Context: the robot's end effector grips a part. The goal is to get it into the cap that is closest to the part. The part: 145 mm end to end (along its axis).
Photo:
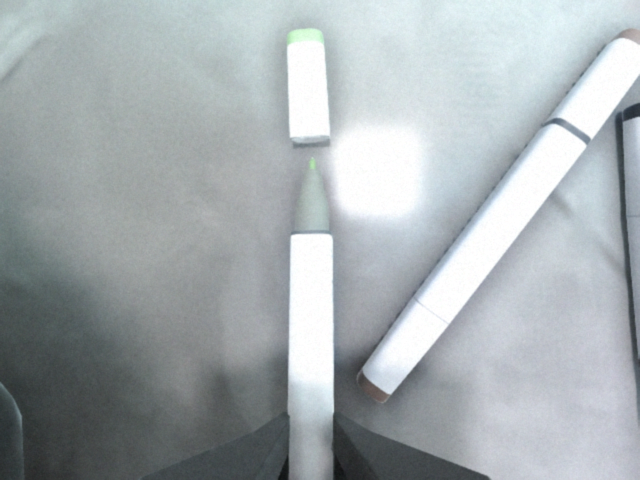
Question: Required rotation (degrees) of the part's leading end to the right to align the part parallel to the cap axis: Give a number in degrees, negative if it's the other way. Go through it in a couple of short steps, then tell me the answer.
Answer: Leading end at [312, 156]
50 mm back along its center line: [311, 293]
If it were straight, that would be at [319, 291]
The difference has a component of 7.1 px to the left
At about 2.79 px/mm, that's 7.1 / 2.79 = 2.5 mm
Its rear end leans asin(2.5 / 50) = 3° that way, so its leading end points to the right
Answer: -3
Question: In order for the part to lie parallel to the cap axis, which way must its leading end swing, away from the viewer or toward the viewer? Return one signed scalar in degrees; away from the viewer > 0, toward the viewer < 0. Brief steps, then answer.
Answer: If it were straight, the part would be seen about 82° from end-on
It's seen about 66° from end-on
Its rear end leans 82 - 66 = 16° toward the viewer, so its leading end points away from the viewer
Answer: -16
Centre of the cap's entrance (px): [310, 139]
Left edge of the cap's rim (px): [293, 140]
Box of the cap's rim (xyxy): [293, 136, 327, 143]
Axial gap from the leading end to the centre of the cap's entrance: 6.2 mm
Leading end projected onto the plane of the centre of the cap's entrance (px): [311, 140]
